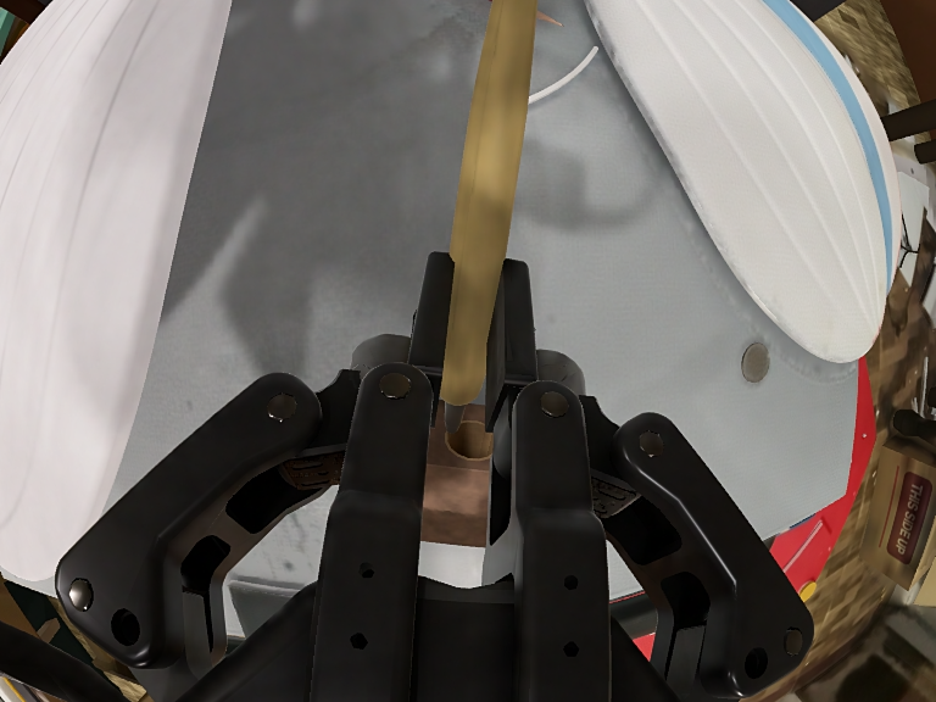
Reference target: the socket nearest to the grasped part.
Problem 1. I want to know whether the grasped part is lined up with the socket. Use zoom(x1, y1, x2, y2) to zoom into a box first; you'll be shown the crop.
zoom(340, 280, 600, 540)
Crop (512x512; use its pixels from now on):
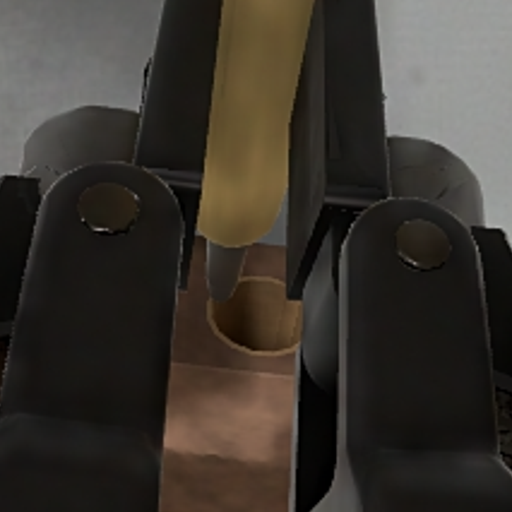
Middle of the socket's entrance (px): [261, 314]
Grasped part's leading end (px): [220, 295]
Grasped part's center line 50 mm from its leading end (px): [255, 46]
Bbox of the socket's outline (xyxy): [212, 280, 311, 351]
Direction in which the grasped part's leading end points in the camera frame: [-0.12, 0.78, 0.62]
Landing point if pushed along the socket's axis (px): [219, 299]
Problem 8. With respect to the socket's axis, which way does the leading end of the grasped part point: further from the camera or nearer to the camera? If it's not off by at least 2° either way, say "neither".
Further
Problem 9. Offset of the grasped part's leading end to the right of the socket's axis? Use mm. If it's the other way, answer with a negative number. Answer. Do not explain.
-8
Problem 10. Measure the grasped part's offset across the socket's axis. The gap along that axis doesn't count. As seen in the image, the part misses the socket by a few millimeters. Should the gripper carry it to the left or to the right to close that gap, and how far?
To the right, 8 mm
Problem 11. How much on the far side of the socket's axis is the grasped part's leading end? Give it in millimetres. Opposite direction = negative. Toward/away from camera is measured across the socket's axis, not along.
2
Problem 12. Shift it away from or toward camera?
Toward
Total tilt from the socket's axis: 5°
